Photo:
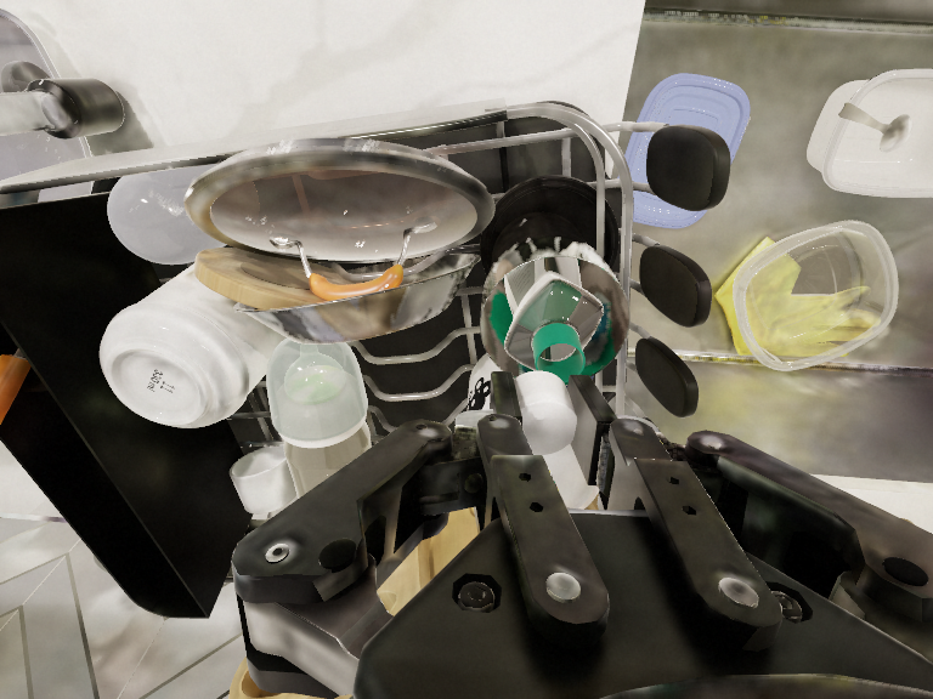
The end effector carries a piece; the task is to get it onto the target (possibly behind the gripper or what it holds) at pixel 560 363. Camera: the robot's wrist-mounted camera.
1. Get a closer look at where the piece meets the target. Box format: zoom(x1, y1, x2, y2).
zoom(430, 290, 630, 490)
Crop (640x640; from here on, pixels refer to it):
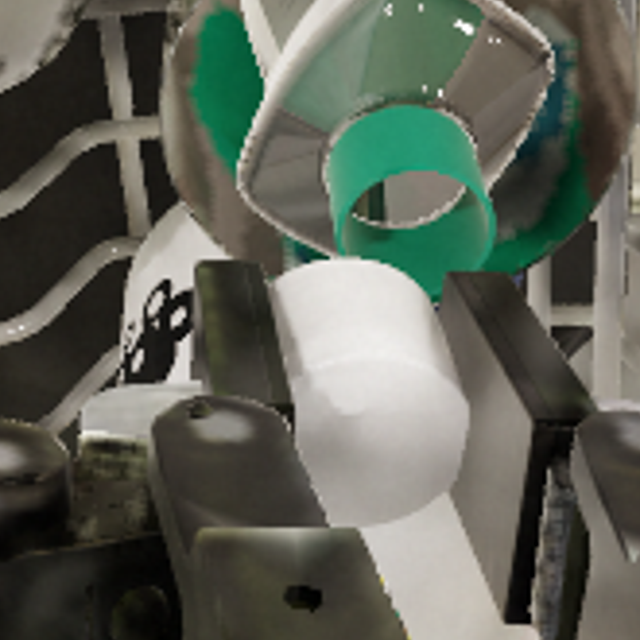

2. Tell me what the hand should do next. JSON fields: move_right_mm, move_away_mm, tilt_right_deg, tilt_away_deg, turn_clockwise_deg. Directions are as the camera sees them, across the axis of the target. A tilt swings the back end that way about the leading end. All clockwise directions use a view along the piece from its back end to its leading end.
{"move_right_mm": 11.2, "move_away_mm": 2.8, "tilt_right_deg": -5, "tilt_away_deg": 1, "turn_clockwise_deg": 0}
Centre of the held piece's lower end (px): (336, 344)
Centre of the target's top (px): (415, 233)
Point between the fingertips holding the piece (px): (339, 359)
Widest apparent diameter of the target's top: 161 px
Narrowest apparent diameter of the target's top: 133 px
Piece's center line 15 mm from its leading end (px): (357, 427)
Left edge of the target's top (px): (335, 245)
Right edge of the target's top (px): (496, 221)
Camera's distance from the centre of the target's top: 19.6 cm
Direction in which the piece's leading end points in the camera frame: [-0.02, -0.49, 0.87]
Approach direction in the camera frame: [0.06, -0.51, 0.86]
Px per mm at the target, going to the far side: 6.6
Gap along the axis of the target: 24.5 mm
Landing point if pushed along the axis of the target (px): (323, 229)
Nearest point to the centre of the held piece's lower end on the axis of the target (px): (439, 350)
